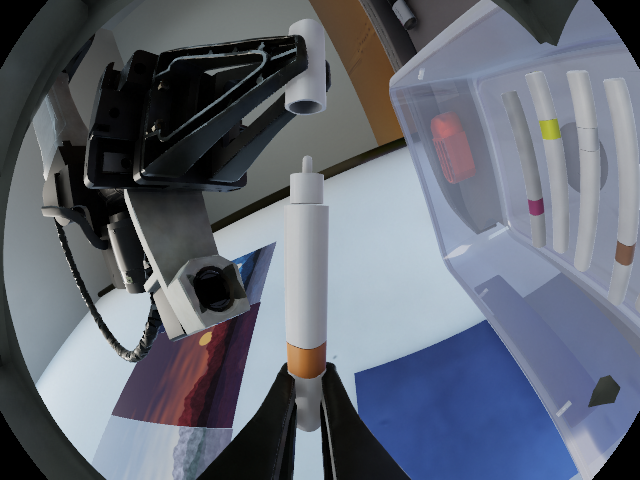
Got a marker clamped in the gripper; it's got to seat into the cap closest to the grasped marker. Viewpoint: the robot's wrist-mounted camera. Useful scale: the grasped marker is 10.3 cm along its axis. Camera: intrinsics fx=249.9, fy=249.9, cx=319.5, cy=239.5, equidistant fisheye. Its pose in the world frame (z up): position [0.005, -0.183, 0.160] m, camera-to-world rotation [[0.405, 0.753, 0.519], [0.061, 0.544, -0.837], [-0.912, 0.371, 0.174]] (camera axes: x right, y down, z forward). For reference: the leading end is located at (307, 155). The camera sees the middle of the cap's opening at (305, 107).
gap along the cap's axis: 17.7 mm
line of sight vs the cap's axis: 65°

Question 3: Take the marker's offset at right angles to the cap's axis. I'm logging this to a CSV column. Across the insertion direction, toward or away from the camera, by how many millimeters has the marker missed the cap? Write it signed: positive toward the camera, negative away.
2.5

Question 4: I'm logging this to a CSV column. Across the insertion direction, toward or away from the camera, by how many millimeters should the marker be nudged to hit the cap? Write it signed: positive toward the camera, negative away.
-2.5
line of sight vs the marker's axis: 77°

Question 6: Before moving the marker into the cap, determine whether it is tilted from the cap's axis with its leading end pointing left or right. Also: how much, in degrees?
1° right

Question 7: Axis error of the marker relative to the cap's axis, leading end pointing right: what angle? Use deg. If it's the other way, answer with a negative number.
+1
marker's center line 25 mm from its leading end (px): (306, 236)

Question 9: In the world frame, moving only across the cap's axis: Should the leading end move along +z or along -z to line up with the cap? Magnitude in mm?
1.0 mm +z

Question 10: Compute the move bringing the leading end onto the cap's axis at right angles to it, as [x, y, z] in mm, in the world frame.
[0.8, -2.2, 1.0]
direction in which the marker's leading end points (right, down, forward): [0.01, -0.99, -0.10]

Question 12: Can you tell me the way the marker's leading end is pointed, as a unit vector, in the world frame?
[-0.80, -0.45, -0.40]
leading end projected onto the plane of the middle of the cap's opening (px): (307, 104)
